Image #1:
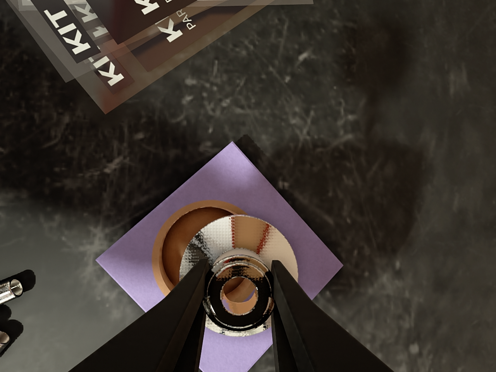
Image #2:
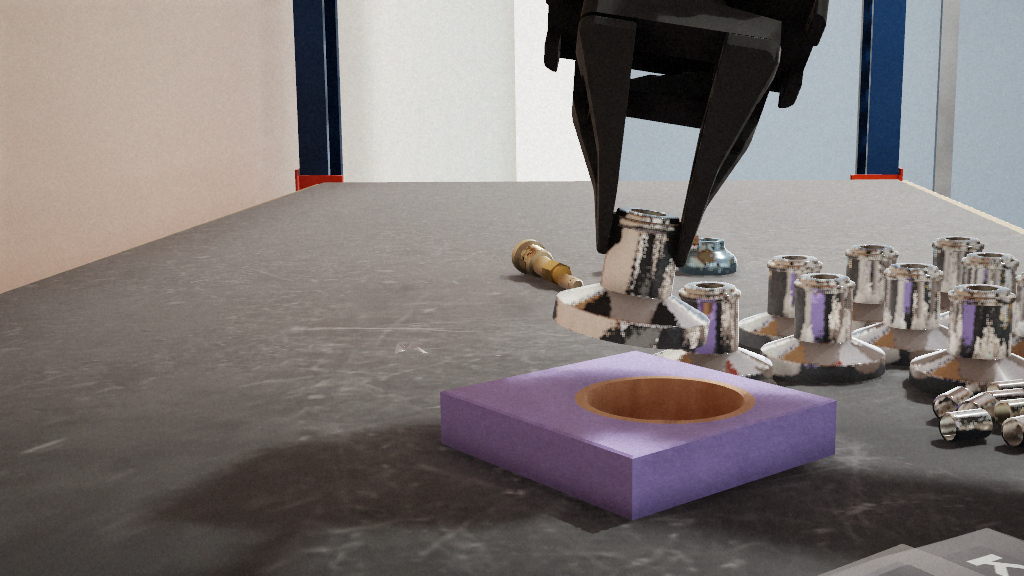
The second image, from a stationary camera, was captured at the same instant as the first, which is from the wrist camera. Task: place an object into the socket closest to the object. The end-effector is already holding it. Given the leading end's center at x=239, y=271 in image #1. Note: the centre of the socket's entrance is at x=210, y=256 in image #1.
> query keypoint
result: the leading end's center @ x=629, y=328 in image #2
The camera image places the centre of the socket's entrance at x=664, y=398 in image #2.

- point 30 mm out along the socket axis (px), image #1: x=214, y=265
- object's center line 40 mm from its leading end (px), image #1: x=238, y=293
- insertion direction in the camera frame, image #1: [-0.19, 0.09, 0.98]
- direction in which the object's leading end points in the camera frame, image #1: [-0.03, 0.10, 0.99]
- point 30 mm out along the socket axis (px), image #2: x=664, y=317
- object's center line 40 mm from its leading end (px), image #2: x=647, y=220
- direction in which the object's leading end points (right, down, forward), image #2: [-0.15, 0.97, 0.19]
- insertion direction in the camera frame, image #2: [0.02, 0.98, 0.18]
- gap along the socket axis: 25 mm
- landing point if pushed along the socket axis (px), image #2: x=629, y=394
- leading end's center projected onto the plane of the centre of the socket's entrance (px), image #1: x=232, y=263
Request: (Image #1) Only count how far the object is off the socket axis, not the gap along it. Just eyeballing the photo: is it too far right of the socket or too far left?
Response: It's too far right.
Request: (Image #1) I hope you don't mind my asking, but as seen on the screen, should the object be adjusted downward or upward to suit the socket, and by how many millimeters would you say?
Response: Upward, 4 mm
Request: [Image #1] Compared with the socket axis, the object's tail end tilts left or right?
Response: left
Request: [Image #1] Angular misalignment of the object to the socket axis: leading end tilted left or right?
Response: right
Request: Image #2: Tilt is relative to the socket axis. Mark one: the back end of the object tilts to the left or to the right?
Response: right
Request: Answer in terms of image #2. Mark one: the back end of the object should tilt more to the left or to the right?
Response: left
